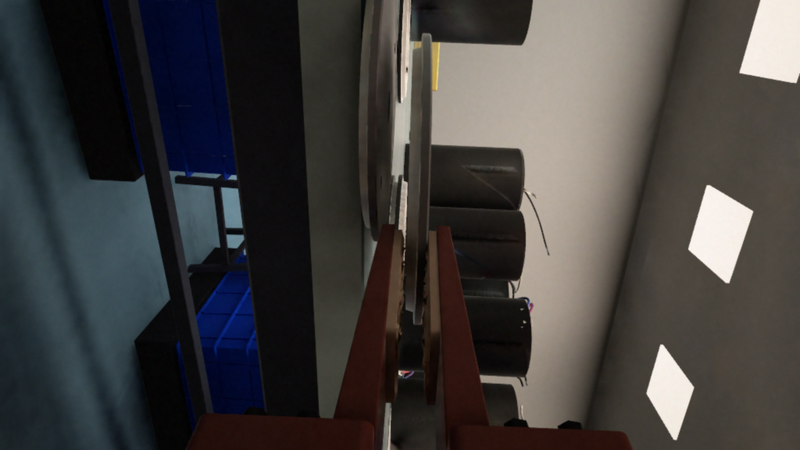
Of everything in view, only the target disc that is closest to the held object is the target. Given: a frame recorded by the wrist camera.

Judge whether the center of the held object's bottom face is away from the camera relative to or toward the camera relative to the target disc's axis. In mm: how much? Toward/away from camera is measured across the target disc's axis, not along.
Hard to tell from this view: probably between 15.0 mm toward and 1.0 mm away. I'd look again from closer, or from another side.
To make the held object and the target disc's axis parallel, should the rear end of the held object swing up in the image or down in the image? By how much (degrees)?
down, 1°
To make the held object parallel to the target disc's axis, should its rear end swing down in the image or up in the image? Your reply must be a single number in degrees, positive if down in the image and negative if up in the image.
1
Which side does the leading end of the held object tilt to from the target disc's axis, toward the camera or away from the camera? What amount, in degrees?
0°
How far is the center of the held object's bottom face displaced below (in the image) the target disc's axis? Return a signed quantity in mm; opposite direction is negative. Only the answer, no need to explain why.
24.9
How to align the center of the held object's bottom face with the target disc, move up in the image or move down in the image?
up
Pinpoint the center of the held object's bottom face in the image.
(409, 182)
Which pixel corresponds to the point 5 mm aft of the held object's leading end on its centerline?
(424, 182)
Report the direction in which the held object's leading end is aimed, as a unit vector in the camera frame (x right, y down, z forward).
[-1.00, -0.03, 0.02]
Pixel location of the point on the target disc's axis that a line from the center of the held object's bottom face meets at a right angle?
(413, 109)
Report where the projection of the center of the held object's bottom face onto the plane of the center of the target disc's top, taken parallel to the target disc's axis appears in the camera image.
(384, 181)
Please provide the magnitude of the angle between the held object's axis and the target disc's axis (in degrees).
1°
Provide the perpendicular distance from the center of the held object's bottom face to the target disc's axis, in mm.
27.1 mm
